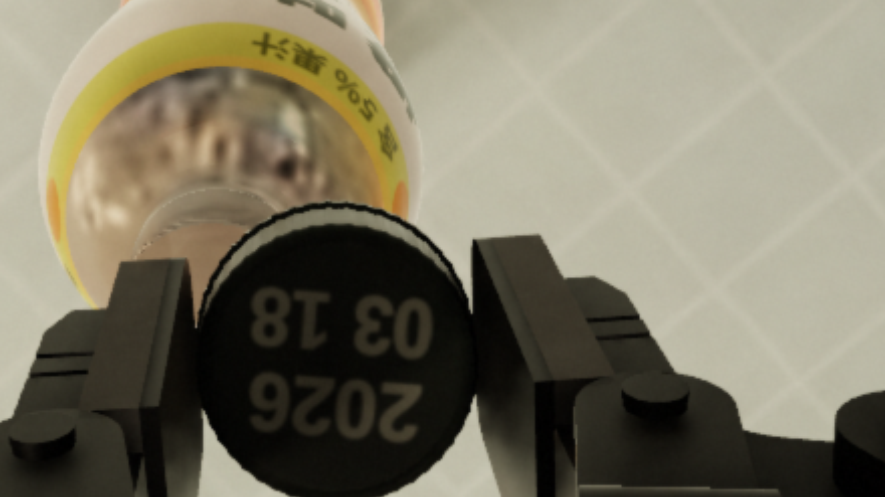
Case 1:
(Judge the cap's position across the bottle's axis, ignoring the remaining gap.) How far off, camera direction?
12.9 mm too close to the camera.
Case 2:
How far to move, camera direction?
12.9 mm away from the camera.
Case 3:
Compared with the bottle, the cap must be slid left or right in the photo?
Left
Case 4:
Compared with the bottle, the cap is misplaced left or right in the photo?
Right
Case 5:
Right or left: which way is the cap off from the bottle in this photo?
It's off to the right.
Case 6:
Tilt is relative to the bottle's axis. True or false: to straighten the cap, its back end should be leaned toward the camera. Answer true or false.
false
